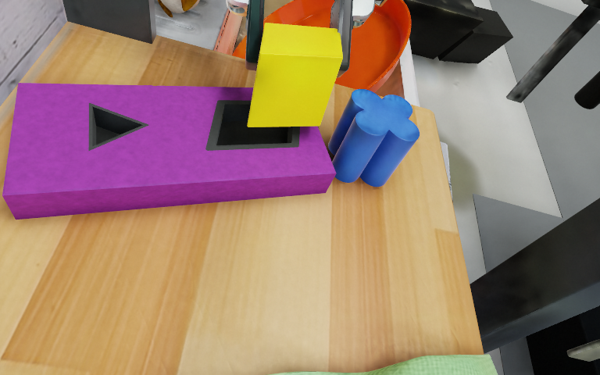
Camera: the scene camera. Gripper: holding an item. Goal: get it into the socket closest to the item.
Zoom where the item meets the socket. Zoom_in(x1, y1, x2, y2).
zoom_in(170, 0, 360, 190)
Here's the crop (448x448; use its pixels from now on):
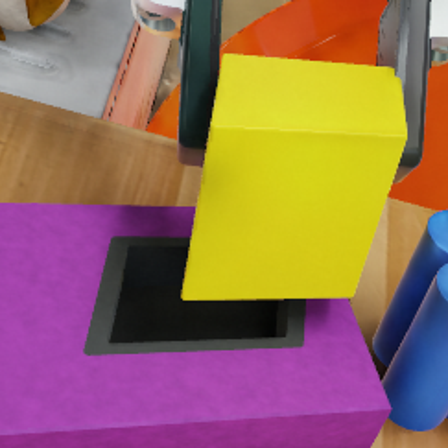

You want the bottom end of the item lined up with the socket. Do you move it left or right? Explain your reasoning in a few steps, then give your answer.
Lower end at (272,260), socket at (206,291)
Gap along the axis ≈ 8.4 mm
Pushed straight in, it lands at (264,286)
Its miss has a component of 53.9 px right
Scale that way ≈ 4.4 px/mm
Offset = 53.9 / 4.4 = 12.2 mm
Answer: Left

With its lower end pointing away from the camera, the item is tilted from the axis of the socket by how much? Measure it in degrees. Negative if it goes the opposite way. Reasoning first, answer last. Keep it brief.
If it were straight, the item would be seen about 49° from end-on
It's seen about 55° from end-on
Its back end leans 55 - 49 = 6° away from the camera, so its lower end points toward the camera
Answer: -6

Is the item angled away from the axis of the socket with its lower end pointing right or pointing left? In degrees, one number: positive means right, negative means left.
3

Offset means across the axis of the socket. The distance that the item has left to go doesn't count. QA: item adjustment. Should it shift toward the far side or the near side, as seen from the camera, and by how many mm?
Near side, 7.0 mm
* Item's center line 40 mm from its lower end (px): (314,94)
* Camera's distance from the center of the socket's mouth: 21.6 cm
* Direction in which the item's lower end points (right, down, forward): [-0.23, 0.67, 0.71]
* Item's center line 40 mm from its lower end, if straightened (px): (321,108)
